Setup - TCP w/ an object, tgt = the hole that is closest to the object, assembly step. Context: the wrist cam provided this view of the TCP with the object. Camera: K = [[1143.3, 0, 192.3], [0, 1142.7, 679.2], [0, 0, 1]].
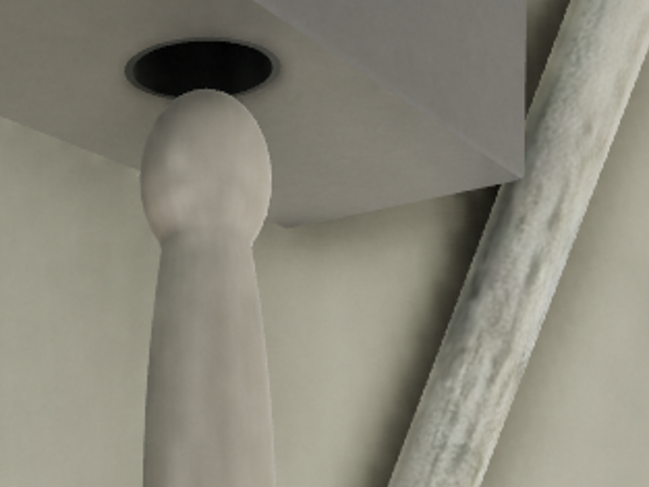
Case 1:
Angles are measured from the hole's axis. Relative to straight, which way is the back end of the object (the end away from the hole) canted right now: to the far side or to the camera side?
Camera side

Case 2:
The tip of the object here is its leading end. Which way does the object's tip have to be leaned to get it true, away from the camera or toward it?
Toward
